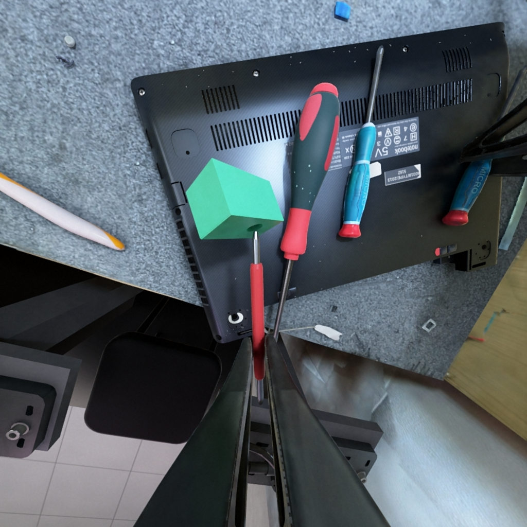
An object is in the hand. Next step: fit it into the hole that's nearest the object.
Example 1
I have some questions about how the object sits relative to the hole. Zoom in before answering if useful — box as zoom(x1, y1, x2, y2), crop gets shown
zoom(220, 200, 320, 300)
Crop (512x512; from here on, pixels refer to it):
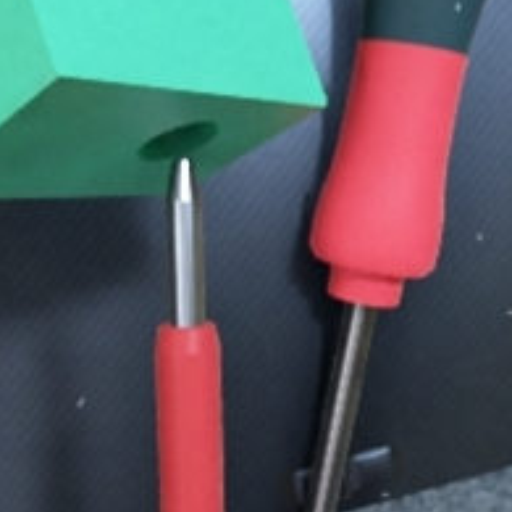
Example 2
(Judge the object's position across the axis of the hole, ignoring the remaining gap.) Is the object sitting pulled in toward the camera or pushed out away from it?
Pushed out away from the camera, 3.5 mm.
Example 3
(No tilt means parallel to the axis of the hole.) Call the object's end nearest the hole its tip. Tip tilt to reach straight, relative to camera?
16° away from the camera.
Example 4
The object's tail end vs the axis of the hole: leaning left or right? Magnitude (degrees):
Left, 18 degrees
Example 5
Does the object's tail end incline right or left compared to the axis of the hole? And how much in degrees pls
Left, 18 degrees
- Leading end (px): [181, 159]
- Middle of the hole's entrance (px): [178, 141]
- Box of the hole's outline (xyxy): [136, 121, 220, 161]
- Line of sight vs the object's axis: 89 degrees
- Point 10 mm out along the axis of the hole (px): [212, 240]
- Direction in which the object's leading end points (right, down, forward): [-0.02, -0.99, -0.17]
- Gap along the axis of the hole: 0.6 mm
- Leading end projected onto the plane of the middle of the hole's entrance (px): [179, 153]
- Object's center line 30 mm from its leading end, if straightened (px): [282, 450]
